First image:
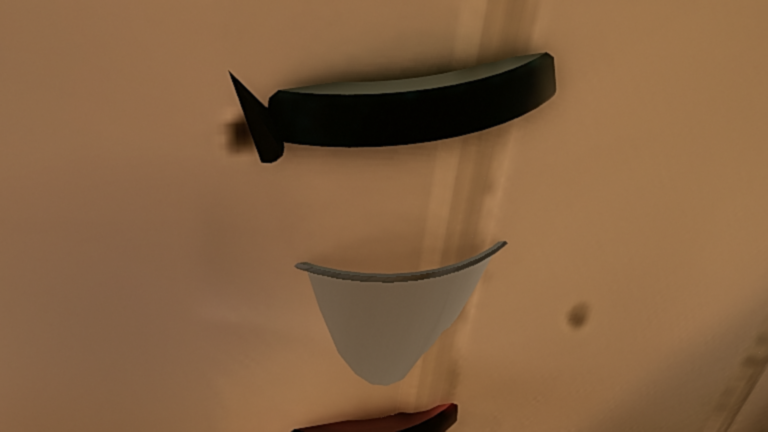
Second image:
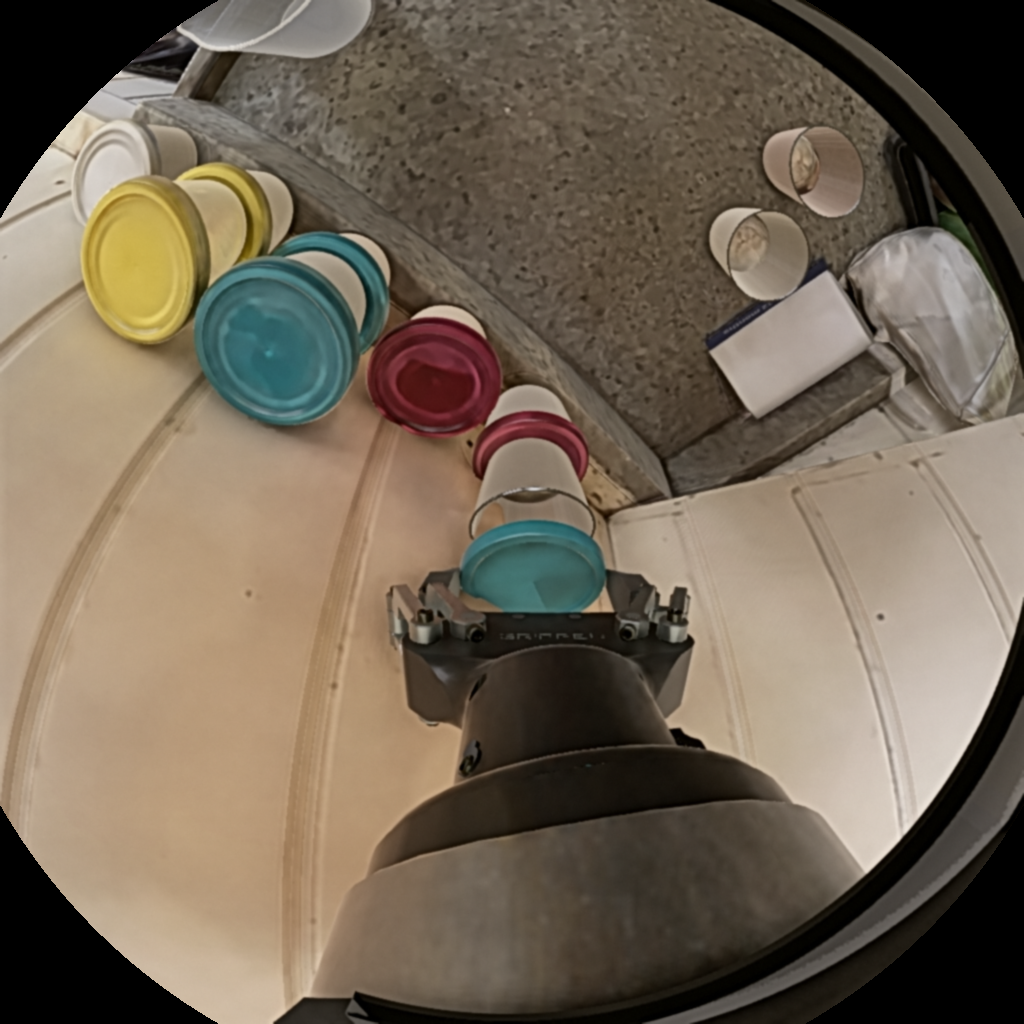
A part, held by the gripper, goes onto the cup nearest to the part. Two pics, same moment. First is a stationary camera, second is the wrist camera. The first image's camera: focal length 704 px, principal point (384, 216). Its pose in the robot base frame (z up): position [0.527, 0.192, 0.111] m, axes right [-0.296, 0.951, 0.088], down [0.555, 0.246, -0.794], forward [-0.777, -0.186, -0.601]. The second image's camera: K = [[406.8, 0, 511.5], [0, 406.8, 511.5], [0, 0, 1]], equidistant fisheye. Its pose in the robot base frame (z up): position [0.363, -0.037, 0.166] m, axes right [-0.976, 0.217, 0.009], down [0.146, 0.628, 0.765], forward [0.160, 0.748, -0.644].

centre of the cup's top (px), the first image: (369, 169)
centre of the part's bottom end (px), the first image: (374, 57)
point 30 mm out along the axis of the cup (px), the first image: (380, 50)
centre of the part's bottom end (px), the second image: (532, 573)
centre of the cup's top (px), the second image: (532, 532)
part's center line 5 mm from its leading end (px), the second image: (533, 580)
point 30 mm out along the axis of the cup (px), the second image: (534, 575)
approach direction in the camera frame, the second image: [-0.01, -0.76, 0.64]
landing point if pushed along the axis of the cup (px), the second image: (531, 532)
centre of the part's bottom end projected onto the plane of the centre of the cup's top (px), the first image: (365, 169)
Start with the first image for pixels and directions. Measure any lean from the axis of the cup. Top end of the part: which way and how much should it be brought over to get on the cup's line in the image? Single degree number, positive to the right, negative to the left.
8°
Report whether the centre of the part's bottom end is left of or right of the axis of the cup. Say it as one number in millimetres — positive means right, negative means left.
-1.1
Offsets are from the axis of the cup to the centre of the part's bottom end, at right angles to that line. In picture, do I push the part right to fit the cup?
Yes
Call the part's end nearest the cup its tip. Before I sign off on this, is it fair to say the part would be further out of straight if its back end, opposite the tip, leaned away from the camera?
Yes
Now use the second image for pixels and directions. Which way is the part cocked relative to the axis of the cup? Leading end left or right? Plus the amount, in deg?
0°
